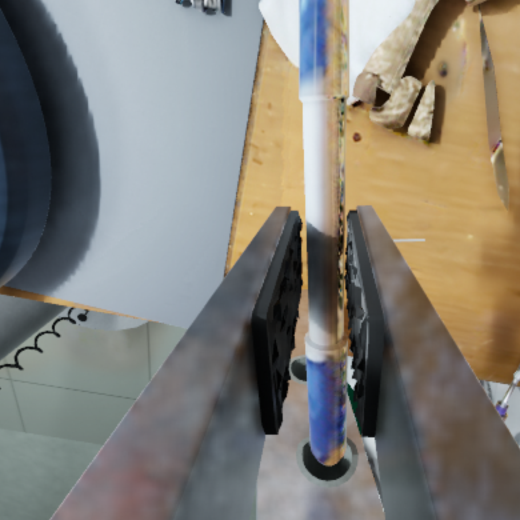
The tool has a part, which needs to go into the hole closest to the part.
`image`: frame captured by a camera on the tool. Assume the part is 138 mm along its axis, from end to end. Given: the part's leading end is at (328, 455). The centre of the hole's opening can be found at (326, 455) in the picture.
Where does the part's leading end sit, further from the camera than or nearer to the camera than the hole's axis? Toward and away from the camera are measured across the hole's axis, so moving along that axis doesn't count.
Nearer
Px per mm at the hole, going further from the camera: 2.6

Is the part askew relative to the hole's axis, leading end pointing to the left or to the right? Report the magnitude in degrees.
0°

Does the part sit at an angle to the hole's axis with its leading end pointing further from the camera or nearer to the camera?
Nearer

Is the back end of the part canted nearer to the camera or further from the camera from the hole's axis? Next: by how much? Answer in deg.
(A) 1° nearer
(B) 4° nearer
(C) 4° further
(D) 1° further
C
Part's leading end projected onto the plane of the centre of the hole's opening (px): (328, 464)

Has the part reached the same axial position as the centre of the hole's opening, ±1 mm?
No
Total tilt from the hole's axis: 4°
